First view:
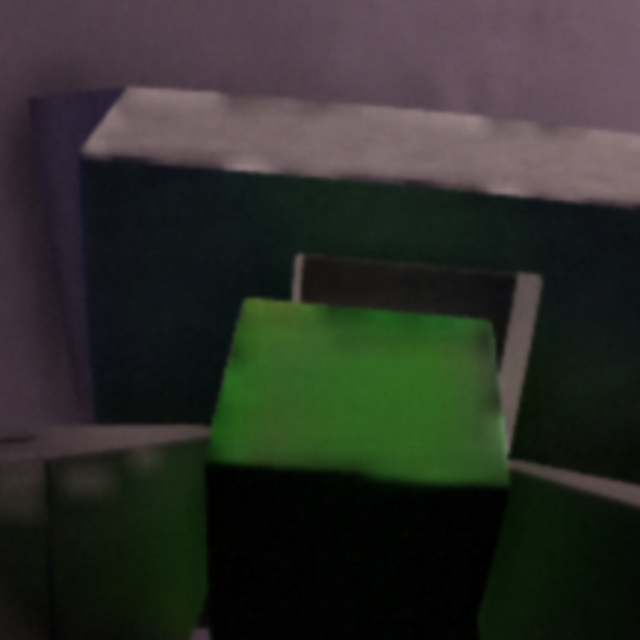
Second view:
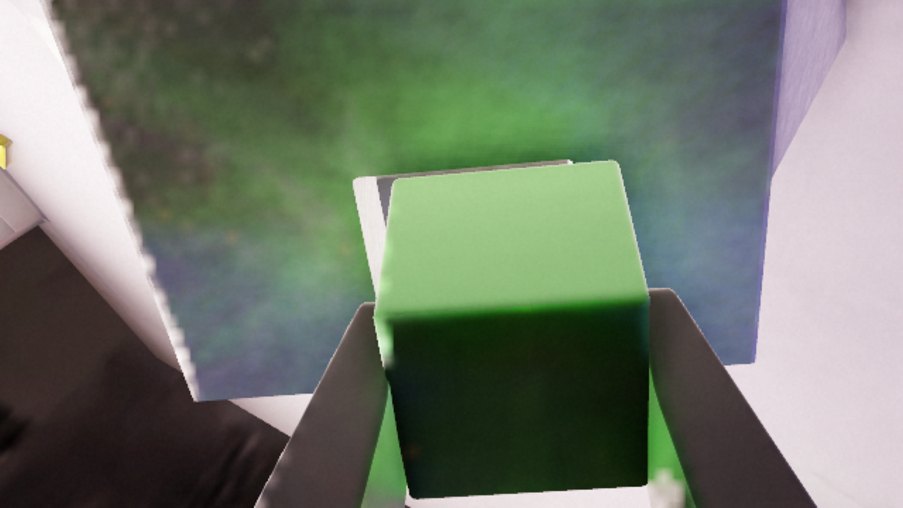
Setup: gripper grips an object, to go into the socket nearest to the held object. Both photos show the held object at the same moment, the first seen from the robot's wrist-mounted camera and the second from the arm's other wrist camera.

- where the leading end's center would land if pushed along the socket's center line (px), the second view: [511, 237]
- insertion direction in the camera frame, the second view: [0.02, -0.60, 0.80]
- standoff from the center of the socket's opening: 4.6 mm
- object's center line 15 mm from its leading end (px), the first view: [352, 493]
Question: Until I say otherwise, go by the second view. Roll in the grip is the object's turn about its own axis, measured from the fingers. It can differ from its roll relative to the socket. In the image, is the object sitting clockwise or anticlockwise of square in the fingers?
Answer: anticlockwise
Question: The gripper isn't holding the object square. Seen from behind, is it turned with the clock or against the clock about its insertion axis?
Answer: It's turned against the clock.
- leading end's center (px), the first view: [358, 404]
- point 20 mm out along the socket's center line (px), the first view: [408, 476]
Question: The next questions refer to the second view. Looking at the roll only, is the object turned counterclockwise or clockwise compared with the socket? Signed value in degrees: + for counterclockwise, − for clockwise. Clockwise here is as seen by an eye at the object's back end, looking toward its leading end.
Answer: 0
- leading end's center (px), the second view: [512, 259]
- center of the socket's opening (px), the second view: [472, 256]
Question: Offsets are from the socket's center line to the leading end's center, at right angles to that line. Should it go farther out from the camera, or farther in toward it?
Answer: Farther out from the camera, 3.1 mm.
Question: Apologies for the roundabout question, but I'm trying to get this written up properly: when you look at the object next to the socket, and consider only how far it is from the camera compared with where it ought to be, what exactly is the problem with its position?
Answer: It's too close to the camera
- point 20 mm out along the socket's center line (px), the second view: [471, 360]
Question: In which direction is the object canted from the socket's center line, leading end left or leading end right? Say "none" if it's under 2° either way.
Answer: none
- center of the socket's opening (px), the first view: [407, 367]
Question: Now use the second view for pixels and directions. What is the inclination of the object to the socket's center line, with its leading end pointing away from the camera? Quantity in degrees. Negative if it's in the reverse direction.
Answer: 2
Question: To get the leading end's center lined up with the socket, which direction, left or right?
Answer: left
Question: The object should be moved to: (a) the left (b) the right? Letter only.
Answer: a
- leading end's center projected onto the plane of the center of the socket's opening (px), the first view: [359, 381]
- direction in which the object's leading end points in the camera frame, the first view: [-0.02, -0.54, 0.84]
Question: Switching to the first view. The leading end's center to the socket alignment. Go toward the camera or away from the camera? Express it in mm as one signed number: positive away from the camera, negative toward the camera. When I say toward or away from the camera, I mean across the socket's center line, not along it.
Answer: -2.3
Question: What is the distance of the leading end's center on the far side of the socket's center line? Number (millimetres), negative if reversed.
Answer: 2.3
